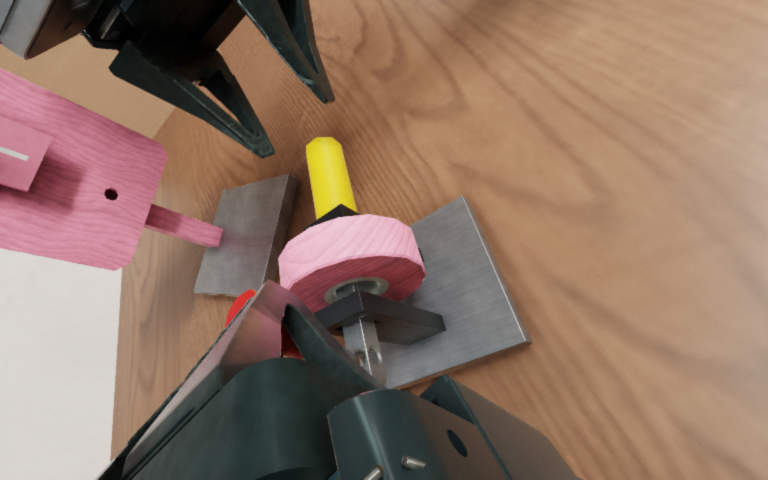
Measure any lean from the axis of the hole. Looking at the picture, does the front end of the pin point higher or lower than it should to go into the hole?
lower

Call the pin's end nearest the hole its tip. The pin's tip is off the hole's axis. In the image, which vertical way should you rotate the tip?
Up

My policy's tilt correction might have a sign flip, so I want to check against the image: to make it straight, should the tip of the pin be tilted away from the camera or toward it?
The tip should be tilted away from the camera.

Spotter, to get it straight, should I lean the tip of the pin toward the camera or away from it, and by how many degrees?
Away from the camera, 4.0°
